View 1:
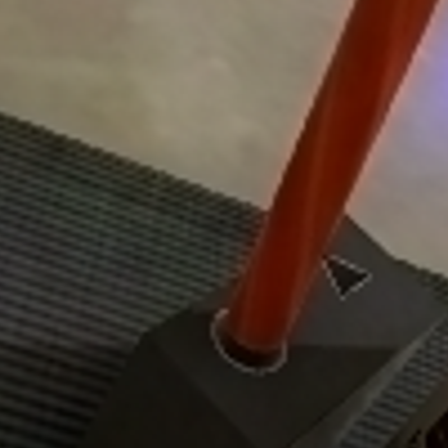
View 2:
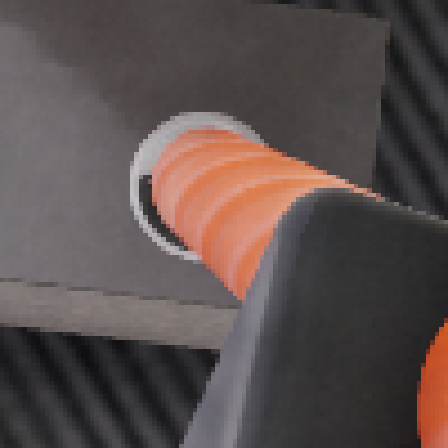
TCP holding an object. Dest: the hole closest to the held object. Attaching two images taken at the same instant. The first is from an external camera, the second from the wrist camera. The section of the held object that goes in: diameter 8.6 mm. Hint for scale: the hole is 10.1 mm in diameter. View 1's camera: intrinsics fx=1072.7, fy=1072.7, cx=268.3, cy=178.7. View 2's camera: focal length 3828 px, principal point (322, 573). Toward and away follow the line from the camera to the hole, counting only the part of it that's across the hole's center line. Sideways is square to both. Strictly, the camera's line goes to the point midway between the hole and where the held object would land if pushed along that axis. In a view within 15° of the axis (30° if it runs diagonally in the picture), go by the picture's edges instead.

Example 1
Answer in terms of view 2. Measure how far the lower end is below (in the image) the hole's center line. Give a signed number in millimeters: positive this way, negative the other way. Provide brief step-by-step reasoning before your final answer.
Lower end at (209, 185), hole at (204, 186)
Gap along the axis ≈ 2.0 mm
Pushed straight in, it lands at (206, 188)
Its miss has a component of 1.7 px toward the bottom of the picture
Scale that way ≈ 13.32 px/mm
Offset = 1.7 / 13.32 = 0.1 mm
=> 0.1
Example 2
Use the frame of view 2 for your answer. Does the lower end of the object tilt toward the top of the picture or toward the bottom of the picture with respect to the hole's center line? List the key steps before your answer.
Lower end at (209, 185)
50 mm back along its center line: (260, 220)
If it were straight, that would be at (295, 94)
The difference has a component of 125.3 px toward the bottom of the picture
At about 16.22 px/mm, that's 125.3 / 16.22 = 7.7 mm
Its top leans asin(7.7 / 50) = 9° that way, so its lower end points toward the top of the picture
=> Up
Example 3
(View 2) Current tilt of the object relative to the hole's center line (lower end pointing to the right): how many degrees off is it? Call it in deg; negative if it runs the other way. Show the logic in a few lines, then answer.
Lower end at (209, 185)
50 mm back along its center line: (260, 220)
If it were straight, that would be at (295, 94)
The difference has a component of 33.4 px to the left
At about 16.12 px/mm, that's 33.4 / 16.12 = 2.1 mm
Its top leans asin(2.1 / 50) = 2° that way, so its lower end points to the right
=> 2
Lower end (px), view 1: (254, 330)
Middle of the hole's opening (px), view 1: (249, 339)
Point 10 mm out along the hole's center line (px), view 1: (280, 293)
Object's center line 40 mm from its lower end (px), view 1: (362, 79)
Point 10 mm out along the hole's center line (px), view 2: (218, 171)
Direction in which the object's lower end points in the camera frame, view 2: [-0.09, -0.14, 0.99]
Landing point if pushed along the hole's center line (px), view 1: (248, 339)
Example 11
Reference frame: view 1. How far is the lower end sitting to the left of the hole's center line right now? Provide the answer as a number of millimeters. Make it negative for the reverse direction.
0.1
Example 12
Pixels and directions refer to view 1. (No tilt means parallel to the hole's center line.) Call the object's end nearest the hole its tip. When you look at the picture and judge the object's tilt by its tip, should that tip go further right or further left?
The tip should go further left.
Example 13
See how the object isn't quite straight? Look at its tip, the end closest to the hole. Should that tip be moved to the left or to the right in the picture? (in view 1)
Left
